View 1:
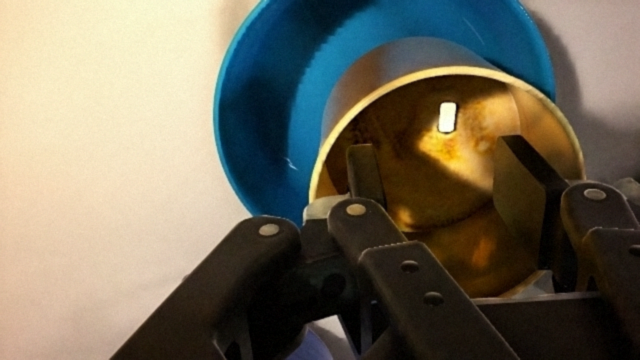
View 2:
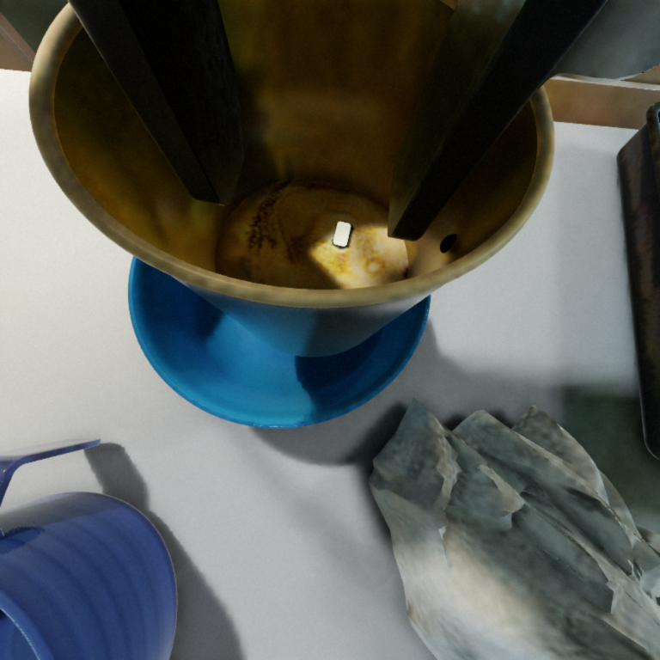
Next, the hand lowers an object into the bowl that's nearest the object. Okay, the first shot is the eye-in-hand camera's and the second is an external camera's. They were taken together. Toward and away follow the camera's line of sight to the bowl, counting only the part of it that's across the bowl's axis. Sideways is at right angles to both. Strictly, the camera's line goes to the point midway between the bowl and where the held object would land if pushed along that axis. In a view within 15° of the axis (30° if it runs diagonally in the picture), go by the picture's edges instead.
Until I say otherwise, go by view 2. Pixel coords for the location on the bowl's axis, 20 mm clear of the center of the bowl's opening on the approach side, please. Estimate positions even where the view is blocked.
[280, 235]

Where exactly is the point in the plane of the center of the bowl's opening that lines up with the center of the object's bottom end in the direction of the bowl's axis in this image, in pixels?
[313, 275]

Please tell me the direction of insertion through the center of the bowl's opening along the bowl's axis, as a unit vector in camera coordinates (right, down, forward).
[-0.07, 0.23, 0.97]

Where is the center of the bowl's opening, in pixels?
[287, 268]

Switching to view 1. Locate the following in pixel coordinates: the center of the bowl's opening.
[383, 128]

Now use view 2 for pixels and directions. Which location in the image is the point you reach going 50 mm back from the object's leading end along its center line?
[316, 118]

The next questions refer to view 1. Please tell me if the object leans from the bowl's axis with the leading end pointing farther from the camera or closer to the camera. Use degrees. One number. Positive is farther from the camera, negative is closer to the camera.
2

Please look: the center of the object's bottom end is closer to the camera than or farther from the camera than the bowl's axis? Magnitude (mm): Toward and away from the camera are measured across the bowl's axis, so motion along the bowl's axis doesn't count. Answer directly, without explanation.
farther, 4 mm

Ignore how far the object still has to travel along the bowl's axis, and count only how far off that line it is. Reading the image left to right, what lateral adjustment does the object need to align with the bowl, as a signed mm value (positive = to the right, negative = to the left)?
-10 mm

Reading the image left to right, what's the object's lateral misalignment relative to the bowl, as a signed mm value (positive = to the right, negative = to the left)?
+10 mm

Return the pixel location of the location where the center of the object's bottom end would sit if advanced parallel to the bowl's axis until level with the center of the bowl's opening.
[414, 130]

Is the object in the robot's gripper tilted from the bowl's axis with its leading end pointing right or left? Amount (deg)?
left, 1°

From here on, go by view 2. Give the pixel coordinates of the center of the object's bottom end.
[313, 273]

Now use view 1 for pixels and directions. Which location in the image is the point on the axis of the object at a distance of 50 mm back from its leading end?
[442, 197]

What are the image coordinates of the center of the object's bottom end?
[414, 132]
